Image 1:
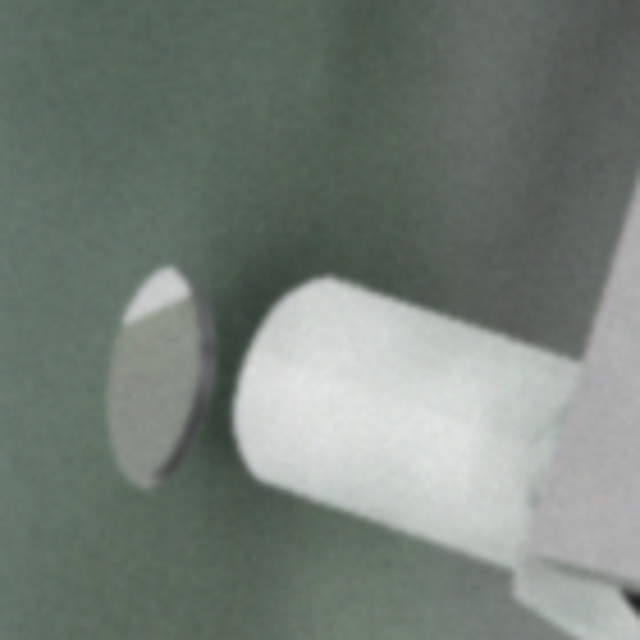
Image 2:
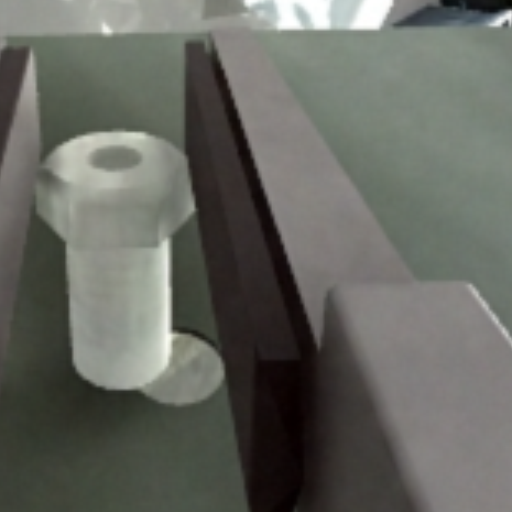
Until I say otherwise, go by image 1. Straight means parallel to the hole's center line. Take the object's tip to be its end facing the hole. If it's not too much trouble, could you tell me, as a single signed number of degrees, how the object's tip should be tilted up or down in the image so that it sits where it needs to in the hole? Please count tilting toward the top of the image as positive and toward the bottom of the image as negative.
-9°
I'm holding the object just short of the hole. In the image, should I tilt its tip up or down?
Down
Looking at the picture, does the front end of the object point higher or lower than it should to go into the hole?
higher
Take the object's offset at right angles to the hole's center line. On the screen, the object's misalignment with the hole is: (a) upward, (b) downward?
(a) upward
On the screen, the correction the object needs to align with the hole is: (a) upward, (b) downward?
(b) downward
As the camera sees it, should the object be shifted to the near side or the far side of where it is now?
the near side
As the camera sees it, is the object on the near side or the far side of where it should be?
the far side
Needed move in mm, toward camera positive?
6.7 mm
